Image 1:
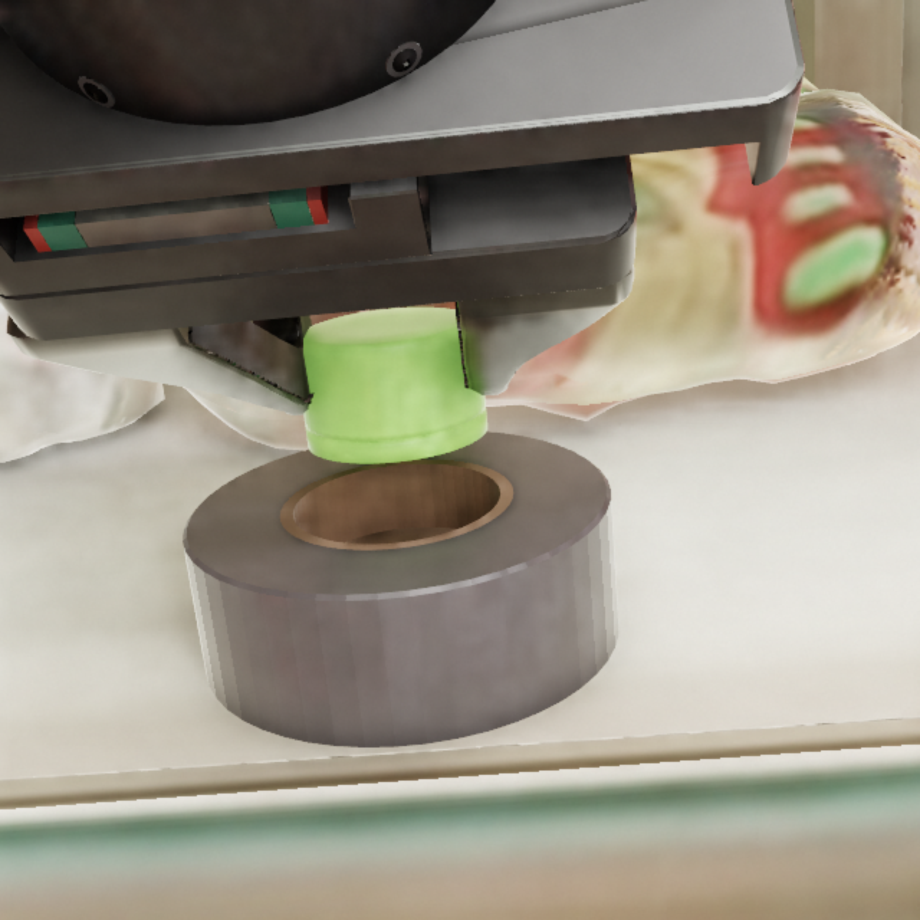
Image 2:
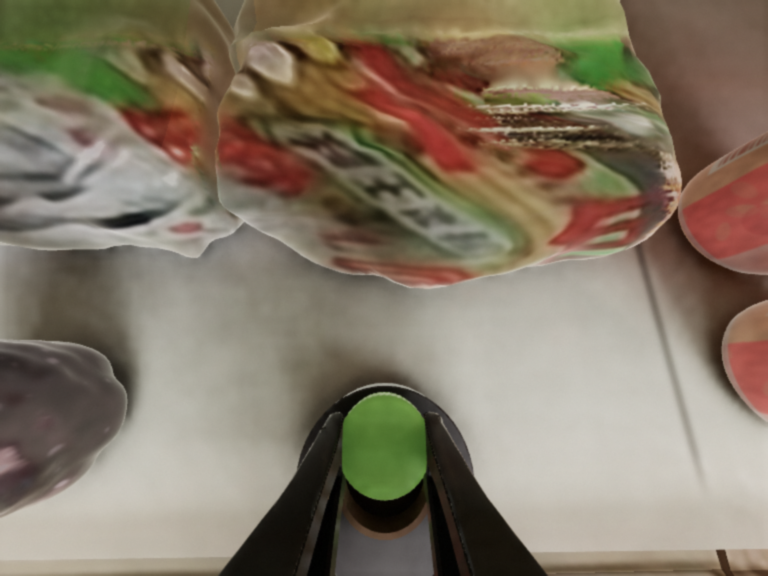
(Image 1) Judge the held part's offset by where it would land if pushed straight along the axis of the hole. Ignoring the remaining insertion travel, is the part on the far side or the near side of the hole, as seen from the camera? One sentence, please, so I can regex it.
It is on the far side.

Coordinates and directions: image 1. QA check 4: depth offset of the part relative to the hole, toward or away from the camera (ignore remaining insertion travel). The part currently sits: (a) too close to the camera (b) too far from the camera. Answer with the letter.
b

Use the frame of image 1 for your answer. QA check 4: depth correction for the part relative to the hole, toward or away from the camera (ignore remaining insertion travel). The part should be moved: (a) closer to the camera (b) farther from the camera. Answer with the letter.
a

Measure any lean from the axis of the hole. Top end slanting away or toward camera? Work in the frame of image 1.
away

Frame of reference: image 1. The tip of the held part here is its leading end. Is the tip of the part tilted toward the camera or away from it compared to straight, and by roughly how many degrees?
Toward the camera, 3°

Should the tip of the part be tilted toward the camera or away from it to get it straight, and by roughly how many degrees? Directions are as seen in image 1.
Away from the camera, 3°

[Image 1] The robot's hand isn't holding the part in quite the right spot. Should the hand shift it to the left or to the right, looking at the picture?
It should shift it to the left.

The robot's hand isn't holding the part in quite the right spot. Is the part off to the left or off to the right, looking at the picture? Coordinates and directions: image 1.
It's off to the right.
